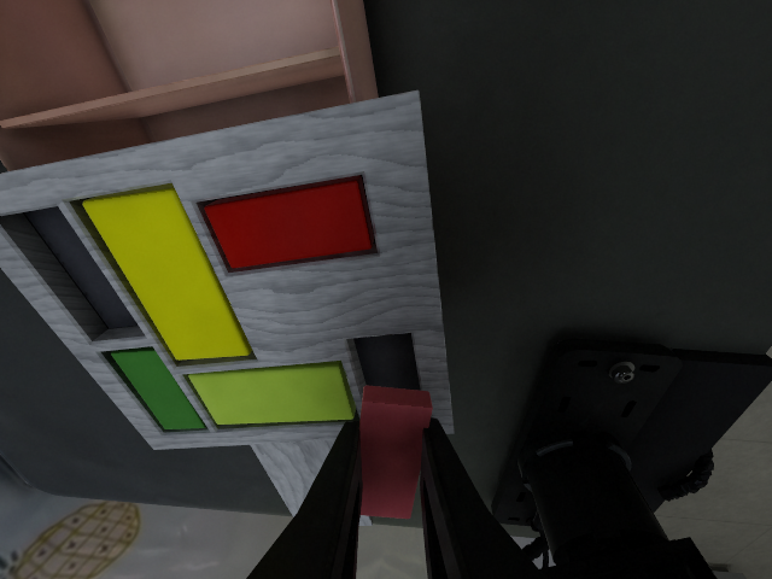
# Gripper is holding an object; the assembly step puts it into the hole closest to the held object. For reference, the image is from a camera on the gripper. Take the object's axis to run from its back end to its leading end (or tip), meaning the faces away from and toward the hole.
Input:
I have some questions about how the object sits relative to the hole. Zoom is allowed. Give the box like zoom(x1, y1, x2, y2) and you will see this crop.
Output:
zoom(210, 240, 510, 540)
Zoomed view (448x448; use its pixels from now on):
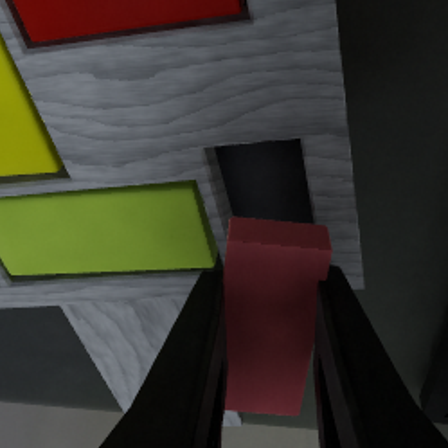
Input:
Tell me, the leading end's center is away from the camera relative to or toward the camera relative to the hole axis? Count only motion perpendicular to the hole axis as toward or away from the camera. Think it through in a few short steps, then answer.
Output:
Leading end at (266, 305), hole at (268, 219)
Gap along the axis ≈ 19.9 mm
Pushed straight in, it lands at (270, 230)
Its miss has a component of 10.8 px away from the camera
Scale that way ≈ 2.93 px/mm
Offset = 10.8 / 2.93 = 3.7 mm
Answer: away
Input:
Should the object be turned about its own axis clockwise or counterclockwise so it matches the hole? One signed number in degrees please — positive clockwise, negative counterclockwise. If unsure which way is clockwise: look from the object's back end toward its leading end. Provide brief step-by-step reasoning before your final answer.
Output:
Across its leading end, its midline runs from (220, 301) to (311, 309)
Matched to the hole, that would run from (220, 311) to (311, 299)
So it's rolled about 16° clockwise
Answer: -16
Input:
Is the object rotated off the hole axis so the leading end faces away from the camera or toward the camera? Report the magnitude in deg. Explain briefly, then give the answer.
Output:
If it were straight, the object would be seen about 56° from end-on
It's seen about 45° from end-on
Its back end leans 56 - 45 = 11° toward the camera, so its leading end points away from the camera
Answer: 11 deg away
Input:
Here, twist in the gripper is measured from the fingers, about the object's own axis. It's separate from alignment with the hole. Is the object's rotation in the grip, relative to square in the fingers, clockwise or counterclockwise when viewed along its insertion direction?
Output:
Clockwise
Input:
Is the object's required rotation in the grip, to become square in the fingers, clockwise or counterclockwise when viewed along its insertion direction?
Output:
Counterclockwise
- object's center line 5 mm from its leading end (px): (266, 325)
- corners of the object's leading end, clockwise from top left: (229, 214), (328, 223), (297, 384), (211, 377)
